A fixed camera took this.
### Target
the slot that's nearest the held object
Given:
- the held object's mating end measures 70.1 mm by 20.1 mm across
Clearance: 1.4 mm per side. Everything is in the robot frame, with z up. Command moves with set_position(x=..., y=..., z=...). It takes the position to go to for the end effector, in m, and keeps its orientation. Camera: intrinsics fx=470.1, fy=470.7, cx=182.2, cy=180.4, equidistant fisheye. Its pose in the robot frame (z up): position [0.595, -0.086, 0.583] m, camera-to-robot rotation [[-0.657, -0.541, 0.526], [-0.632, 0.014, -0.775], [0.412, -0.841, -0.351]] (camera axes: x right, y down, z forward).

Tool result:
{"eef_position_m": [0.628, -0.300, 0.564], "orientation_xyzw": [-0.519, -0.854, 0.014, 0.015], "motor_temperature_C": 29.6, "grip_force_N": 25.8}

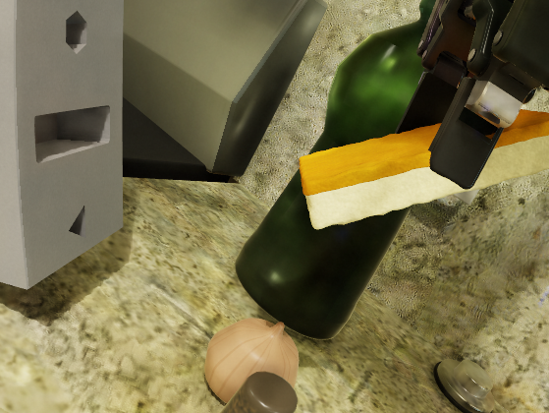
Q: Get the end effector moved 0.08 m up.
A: set_position(x=0.628, y=-0.300, z=0.644)

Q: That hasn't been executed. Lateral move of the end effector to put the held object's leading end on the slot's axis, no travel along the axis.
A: set_position(x=0.637, y=-0.303, z=0.579)
